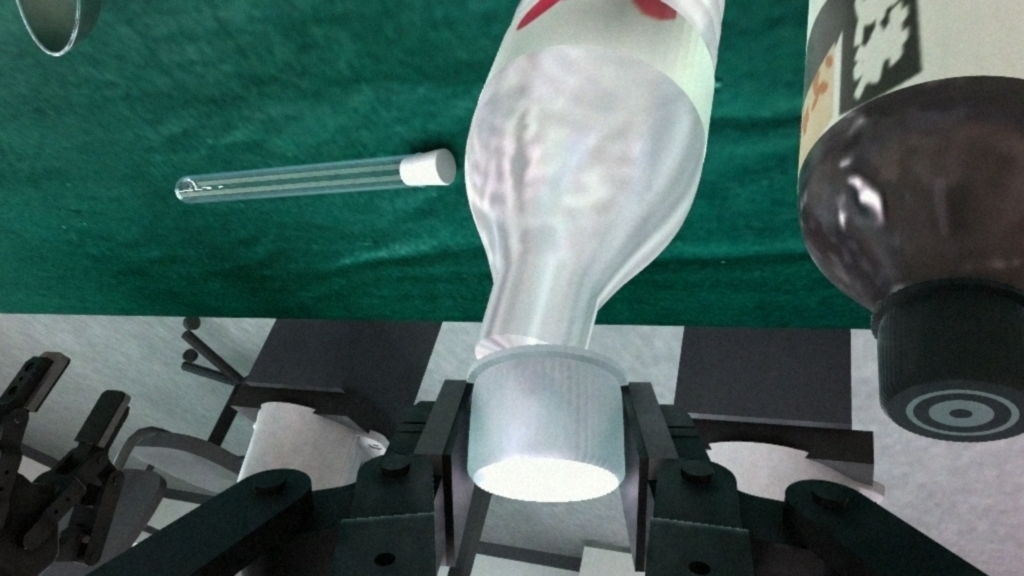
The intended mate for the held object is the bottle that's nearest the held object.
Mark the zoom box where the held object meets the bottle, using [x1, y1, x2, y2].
[410, 230, 720, 540]
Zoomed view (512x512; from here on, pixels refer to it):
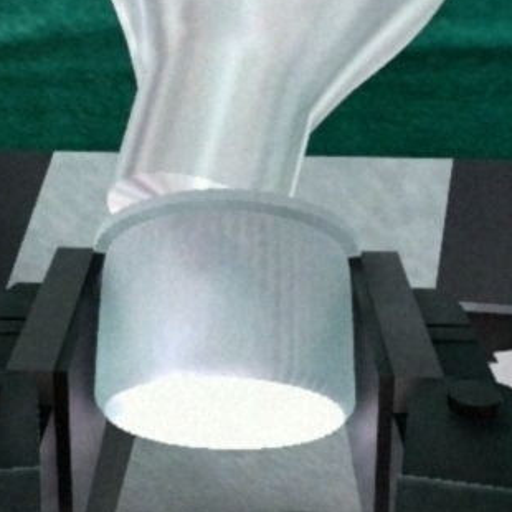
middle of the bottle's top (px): (193, 222)
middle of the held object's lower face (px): (226, 249)
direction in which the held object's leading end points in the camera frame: [0.04, -0.85, 0.53]
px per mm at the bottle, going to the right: 7.0
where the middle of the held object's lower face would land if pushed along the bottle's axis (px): (240, 193)
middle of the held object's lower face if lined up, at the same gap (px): (179, 274)
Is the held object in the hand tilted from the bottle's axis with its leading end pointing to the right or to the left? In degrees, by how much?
12 degrees left
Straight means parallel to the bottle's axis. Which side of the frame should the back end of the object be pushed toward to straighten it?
Left
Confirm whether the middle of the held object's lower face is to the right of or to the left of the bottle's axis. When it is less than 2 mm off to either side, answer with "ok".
right
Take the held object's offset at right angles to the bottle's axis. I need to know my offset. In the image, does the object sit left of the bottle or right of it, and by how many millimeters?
Right of it, 5.2 mm
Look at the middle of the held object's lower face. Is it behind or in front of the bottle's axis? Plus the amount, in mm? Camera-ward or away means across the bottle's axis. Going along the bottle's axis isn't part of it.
12.0 mm in front
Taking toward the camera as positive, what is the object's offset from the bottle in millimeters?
12.0 mm
